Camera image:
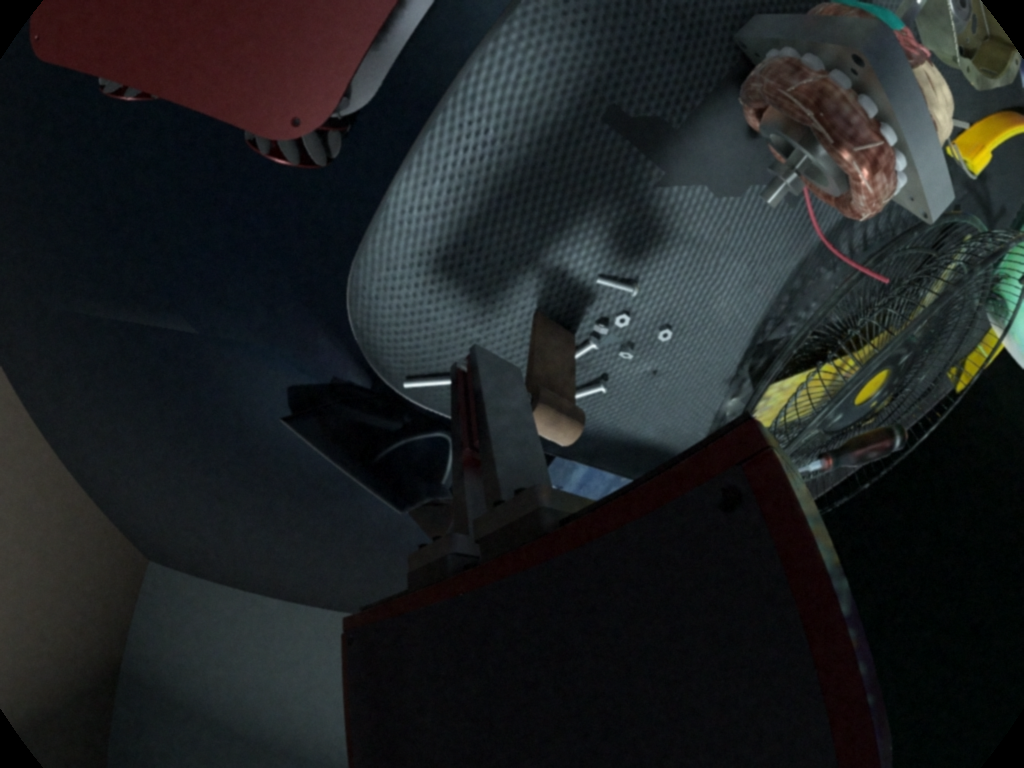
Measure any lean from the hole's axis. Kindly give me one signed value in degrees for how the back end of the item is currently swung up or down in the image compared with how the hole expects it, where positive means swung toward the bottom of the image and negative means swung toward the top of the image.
-3°
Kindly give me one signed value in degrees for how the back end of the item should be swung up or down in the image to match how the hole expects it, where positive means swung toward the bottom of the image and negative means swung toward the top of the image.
+3°
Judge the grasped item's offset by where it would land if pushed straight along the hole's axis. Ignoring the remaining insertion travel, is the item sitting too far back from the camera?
No.
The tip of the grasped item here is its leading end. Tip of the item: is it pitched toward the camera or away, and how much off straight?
Away, 4°
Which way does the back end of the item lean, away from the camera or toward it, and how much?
Toward the camera, 4 degrees.
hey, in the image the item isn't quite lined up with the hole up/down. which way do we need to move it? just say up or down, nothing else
down
